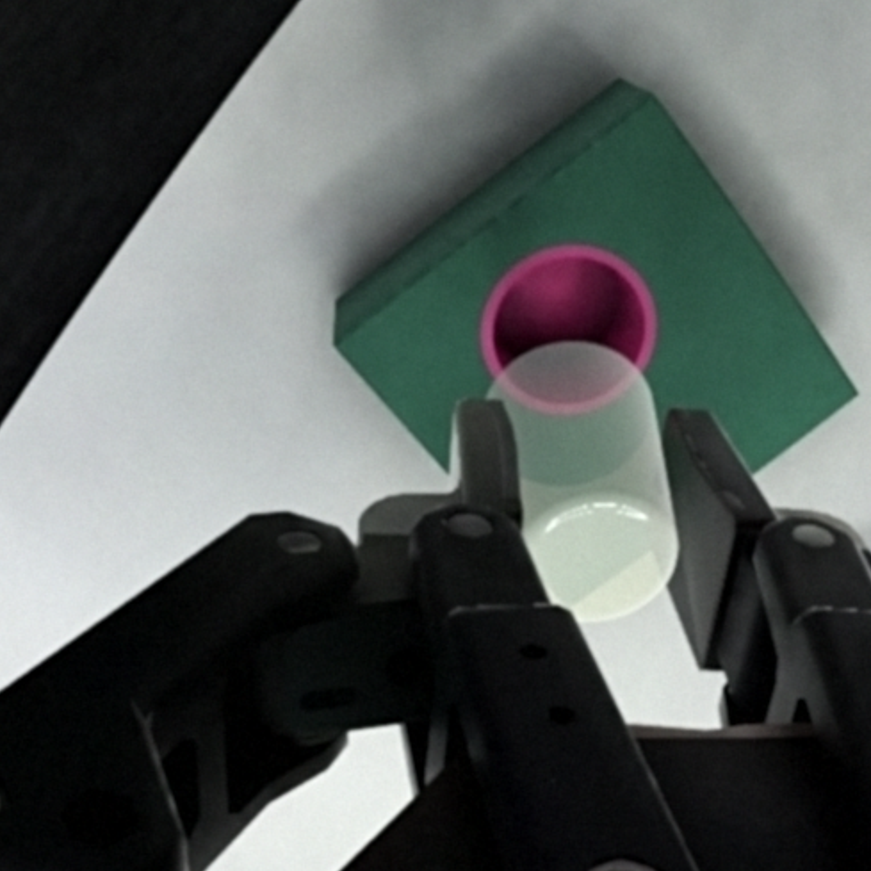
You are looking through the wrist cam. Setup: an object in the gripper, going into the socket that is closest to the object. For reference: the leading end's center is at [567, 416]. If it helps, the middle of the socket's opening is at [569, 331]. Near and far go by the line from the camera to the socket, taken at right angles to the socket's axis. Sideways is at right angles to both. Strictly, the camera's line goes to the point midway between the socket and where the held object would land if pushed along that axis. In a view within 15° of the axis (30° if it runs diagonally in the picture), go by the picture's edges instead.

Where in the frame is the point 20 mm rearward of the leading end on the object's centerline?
[582, 493]
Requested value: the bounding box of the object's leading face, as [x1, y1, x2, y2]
[482, 341, 652, 485]
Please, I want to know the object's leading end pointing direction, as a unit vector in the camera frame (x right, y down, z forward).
[0.00, -0.51, 0.86]
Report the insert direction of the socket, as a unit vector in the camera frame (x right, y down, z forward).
[-0.05, -0.35, 0.94]
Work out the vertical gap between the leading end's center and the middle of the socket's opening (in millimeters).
36
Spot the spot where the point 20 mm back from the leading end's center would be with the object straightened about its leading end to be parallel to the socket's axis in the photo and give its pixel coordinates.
[591, 471]
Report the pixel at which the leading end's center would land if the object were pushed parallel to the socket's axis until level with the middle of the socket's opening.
[534, 342]
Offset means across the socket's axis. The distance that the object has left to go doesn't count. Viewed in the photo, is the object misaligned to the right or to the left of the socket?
Left
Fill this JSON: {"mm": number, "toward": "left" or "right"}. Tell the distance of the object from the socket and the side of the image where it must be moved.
{"mm": 7, "toward": "right"}
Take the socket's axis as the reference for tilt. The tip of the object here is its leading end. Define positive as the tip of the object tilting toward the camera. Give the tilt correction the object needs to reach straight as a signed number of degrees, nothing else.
-8.0
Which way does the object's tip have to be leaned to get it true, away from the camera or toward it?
Away
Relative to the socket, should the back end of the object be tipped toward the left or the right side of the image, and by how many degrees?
Toward the right side, 7.2 degrees
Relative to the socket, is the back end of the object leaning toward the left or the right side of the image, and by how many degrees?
Toward the left side, 7.2 degrees
